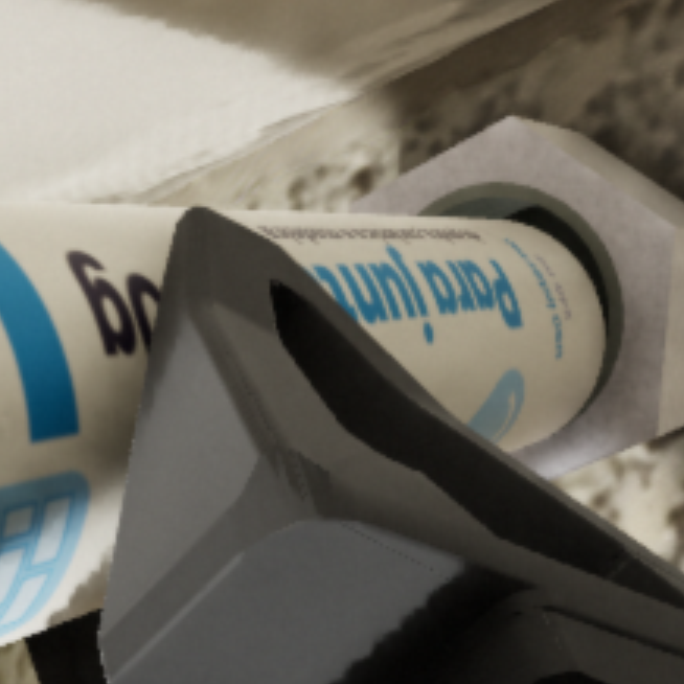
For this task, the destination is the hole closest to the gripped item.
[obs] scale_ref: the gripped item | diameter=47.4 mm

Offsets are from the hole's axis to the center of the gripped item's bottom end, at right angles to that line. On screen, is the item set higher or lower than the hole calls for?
lower
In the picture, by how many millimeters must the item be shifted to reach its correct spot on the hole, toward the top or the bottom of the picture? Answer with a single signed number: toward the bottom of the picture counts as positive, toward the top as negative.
-4 mm
